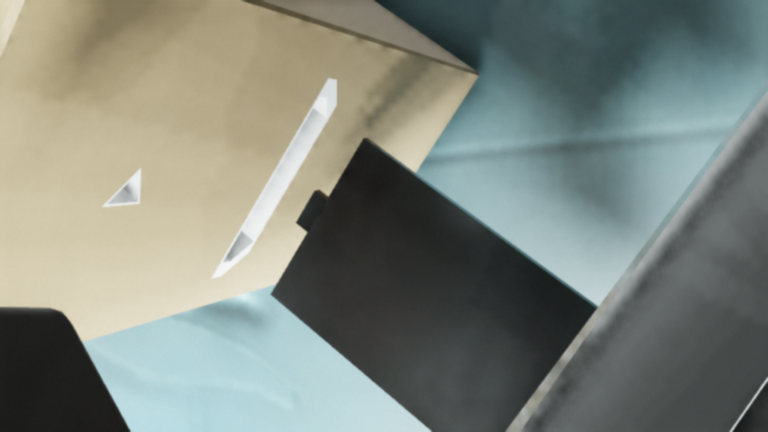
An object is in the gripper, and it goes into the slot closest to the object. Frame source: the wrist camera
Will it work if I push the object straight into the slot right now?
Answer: Yes. It's lined up and straight, so slide it straight in.
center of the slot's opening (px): (279, 182)
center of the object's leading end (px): (307, 206)
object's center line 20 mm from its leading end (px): (409, 286)
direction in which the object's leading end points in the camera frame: [-0.76, -0.58, 0.28]
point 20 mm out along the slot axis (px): (376, 261)
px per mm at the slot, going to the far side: 2.7
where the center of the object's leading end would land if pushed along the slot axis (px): (279, 182)
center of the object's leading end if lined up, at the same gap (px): (308, 205)
